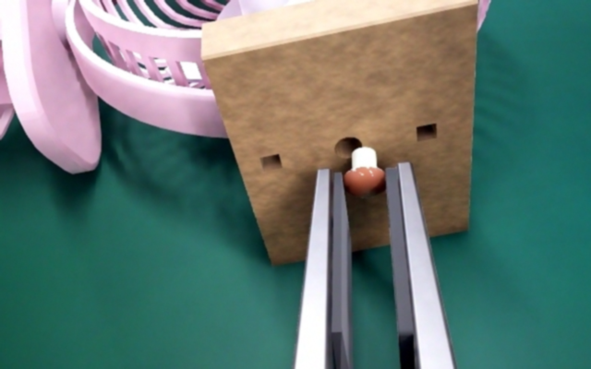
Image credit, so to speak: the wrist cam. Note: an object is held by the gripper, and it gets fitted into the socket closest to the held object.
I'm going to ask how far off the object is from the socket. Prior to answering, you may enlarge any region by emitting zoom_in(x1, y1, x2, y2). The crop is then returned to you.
zoom_in(310, 120, 410, 220)
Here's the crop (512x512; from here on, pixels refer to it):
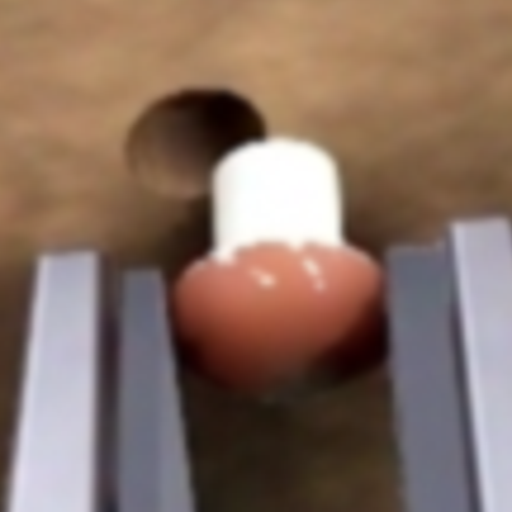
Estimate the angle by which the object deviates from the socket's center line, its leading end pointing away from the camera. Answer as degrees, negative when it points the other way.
-7
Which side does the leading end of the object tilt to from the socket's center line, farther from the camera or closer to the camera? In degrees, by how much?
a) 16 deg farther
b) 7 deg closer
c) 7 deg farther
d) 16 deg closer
b
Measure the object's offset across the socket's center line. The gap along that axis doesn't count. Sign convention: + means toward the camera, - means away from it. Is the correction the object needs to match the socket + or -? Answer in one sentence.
The correction is +.
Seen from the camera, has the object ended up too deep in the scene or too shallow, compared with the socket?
Too deep
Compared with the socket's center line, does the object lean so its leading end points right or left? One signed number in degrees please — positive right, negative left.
9
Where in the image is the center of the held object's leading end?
[275, 180]
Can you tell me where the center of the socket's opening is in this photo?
[195, 143]
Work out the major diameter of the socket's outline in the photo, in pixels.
145 px
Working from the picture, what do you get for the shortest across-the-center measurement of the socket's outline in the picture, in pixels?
105 px
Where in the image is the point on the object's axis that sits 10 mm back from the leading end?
[283, 328]
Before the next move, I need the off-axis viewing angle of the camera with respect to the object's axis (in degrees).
51 deg
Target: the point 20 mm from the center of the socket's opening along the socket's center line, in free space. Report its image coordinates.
[258, 410]
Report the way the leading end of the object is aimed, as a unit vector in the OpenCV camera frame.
[0.03, -0.80, 0.59]
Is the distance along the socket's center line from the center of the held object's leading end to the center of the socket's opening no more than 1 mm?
Yes
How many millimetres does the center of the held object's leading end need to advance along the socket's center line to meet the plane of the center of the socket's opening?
0.9 mm
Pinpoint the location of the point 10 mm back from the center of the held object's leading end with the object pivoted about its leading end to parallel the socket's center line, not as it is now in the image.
[308, 308]
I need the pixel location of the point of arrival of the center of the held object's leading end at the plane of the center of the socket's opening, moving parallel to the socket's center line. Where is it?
[272, 169]
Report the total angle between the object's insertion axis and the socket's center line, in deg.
11 deg
